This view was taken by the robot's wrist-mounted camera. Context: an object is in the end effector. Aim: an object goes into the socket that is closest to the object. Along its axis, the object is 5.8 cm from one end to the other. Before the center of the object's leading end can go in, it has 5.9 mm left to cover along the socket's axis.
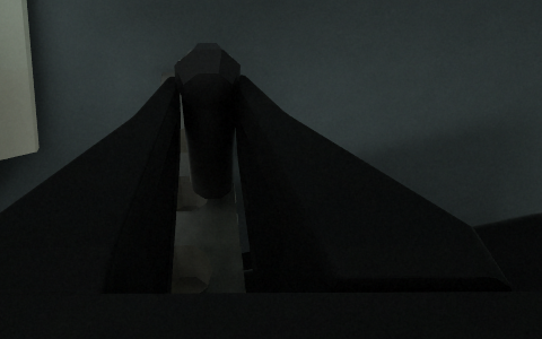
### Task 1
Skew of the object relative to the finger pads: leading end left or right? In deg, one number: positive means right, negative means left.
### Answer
+1

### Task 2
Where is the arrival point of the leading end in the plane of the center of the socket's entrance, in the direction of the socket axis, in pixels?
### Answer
(212, 192)

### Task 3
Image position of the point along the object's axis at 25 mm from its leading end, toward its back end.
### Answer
(210, 133)

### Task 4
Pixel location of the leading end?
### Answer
(212, 180)

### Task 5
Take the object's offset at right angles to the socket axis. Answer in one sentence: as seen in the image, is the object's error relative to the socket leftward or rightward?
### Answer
Its error is rightward.

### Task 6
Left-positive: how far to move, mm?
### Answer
10 mm

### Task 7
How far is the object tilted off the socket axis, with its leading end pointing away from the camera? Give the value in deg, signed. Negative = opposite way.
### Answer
+9

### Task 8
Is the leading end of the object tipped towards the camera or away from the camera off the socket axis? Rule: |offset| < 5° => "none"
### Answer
Away

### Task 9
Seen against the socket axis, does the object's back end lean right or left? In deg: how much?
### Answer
0°

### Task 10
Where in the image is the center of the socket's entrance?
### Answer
(186, 192)

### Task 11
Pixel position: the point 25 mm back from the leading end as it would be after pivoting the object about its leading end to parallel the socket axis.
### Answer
(209, 125)

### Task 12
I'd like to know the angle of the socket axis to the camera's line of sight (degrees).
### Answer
43

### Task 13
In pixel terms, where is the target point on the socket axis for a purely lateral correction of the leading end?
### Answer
(185, 181)

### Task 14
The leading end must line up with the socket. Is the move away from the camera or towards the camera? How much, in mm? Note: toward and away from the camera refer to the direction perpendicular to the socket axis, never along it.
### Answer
1 mm away

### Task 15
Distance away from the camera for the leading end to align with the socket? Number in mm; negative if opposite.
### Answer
+1
